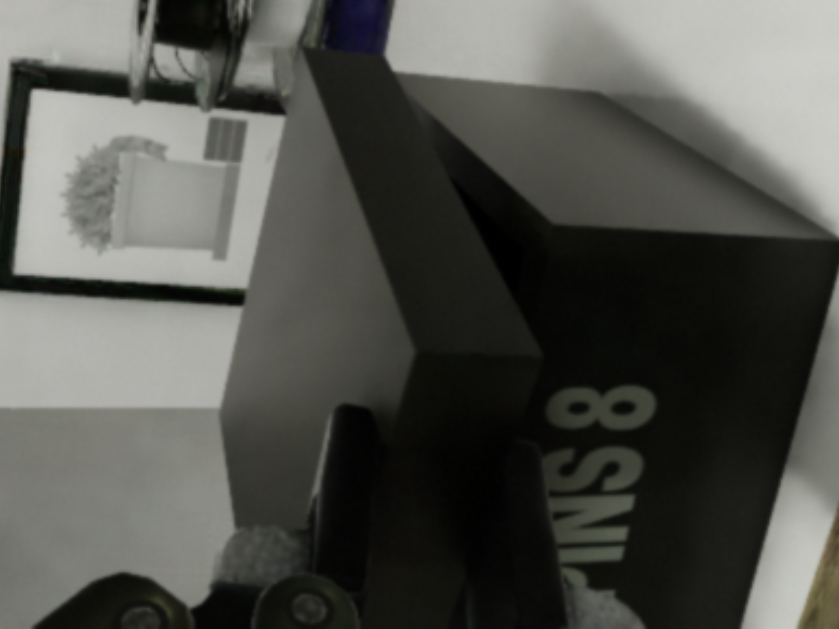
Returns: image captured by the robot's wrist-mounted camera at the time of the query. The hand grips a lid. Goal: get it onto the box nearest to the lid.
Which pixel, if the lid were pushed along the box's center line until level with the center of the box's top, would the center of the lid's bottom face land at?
[432, 395]
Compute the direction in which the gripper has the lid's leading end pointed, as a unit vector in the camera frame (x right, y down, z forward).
[0.94, 0.10, 0.32]
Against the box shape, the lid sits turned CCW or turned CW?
CW
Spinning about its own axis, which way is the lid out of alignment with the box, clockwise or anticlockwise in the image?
It's out clockwise.
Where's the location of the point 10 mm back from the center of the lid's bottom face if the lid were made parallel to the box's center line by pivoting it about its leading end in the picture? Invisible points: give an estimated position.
[334, 395]
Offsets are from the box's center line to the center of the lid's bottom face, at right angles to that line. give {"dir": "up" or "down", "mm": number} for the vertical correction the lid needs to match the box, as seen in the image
{"dir": "up", "mm": 7.1}
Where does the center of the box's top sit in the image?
[409, 359]
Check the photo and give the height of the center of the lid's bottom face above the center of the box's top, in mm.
10.0 mm
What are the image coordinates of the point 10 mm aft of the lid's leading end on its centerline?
[334, 394]
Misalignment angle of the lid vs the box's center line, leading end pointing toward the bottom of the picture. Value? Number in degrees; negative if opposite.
1
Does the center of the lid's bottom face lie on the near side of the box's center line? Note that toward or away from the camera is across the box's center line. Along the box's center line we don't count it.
Yes
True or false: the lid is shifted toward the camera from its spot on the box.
True
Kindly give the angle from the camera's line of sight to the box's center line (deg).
70°
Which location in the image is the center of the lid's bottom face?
[383, 395]
